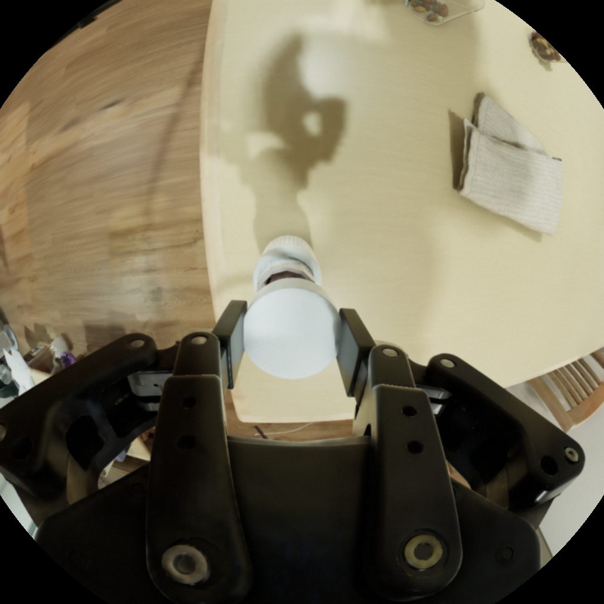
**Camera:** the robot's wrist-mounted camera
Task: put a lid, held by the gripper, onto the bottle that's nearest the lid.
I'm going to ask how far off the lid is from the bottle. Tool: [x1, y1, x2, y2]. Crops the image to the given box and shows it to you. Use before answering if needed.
[210, 260, 350, 400]
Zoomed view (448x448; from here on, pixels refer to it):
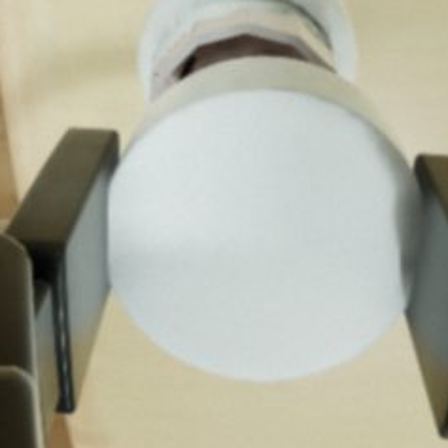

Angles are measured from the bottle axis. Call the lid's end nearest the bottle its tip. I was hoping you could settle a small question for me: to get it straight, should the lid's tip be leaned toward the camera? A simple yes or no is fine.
Yes

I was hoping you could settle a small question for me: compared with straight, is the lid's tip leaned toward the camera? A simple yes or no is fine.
No

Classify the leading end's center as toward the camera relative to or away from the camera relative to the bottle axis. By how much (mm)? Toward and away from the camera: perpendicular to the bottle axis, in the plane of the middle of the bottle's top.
away, 0.1 mm

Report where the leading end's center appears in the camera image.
[264, 199]

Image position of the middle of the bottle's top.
[246, 121]

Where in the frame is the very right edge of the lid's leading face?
[409, 201]

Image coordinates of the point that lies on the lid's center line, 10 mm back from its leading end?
[264, 227]

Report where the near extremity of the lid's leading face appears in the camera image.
[268, 55]

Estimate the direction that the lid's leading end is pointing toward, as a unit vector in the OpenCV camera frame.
[-0.03, -0.32, 0.95]

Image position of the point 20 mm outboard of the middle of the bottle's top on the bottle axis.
[244, 167]

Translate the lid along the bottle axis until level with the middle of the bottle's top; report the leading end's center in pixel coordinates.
[264, 122]

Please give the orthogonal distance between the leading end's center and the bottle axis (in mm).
3.2 mm
